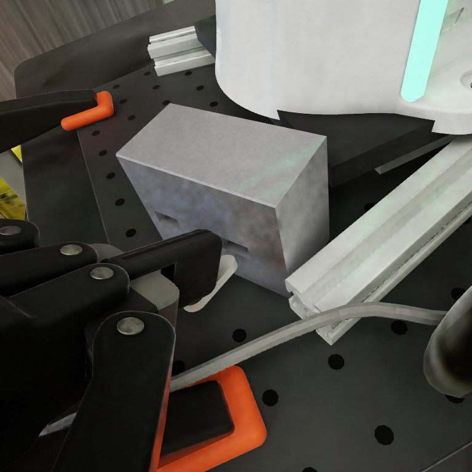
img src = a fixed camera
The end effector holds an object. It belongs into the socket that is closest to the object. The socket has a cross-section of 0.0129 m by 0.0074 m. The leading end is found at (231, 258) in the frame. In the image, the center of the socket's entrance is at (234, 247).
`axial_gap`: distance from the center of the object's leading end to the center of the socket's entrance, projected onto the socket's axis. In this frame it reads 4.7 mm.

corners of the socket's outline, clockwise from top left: (218, 236), (247, 247), (251, 259), (222, 248)
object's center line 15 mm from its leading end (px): (205, 286)
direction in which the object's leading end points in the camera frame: [0.58, -0.60, 0.55]
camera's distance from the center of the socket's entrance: 14.4 cm
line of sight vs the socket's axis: 65°
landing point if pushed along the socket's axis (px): (238, 248)
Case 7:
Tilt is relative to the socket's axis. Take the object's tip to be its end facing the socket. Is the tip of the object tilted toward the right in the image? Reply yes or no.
yes
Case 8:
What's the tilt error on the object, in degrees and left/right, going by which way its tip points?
6° right
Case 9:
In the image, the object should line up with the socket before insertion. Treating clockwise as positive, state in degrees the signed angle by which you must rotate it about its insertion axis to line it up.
+15°
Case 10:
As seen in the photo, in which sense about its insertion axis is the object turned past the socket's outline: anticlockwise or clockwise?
anticlockwise
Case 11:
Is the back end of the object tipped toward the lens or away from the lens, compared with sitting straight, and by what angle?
Toward the lens, 8°
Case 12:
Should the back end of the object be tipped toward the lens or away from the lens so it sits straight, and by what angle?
Away from the lens, 8°
